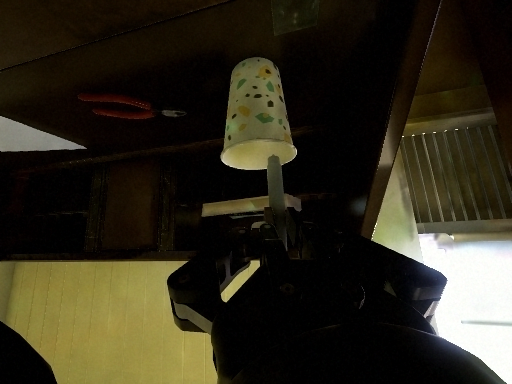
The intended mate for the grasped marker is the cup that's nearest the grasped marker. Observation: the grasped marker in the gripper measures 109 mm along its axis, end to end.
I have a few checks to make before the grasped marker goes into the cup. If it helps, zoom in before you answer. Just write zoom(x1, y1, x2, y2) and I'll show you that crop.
zoom(210, 70, 390, 250)
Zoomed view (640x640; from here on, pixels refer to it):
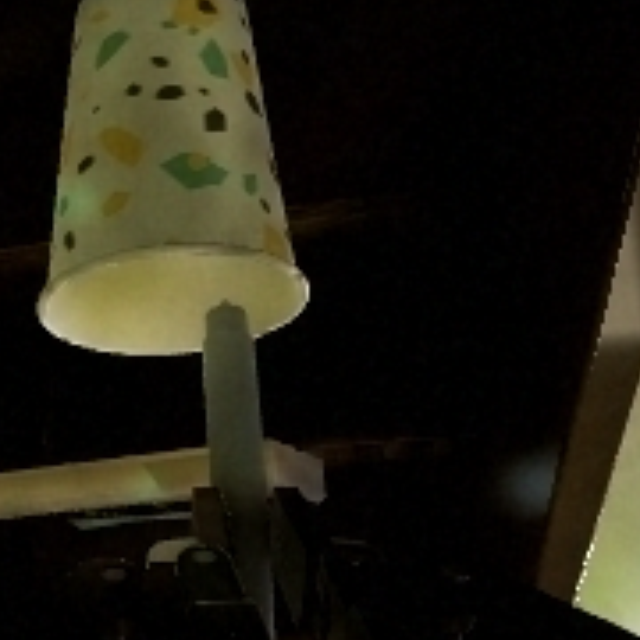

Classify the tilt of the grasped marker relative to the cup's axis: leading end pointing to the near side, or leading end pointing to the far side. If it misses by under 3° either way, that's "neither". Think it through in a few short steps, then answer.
If it were straight, the grasped marker would be seen about 68° from end-on
It's seen about 54° from end-on
Its back end leans 68 - 54 = 14° to the near side, so its leading end points to the far side
Final answer: Far side

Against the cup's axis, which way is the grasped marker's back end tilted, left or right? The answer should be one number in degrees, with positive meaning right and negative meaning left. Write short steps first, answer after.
Leading end at (224, 300)
50 mm back along its center line: (234, 444)
If it were straight, that would be at (235, 455)
The difference has a component of 1.5 px left
At about 3.39 px/mm, that's 1.5 / 3.39 = 0.4 mm
Its back end leans asin(0.4 / 50) = 0° that way
Final answer: 0
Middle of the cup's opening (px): (173, 312)
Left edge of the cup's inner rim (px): (50, 321)
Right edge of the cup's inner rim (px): (300, 303)
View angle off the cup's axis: 69°
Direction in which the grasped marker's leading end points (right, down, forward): [-0.02, -0.91, 0.41]
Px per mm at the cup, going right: 3.0
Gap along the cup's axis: 0.1 mm
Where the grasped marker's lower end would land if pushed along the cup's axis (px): (224, 300)
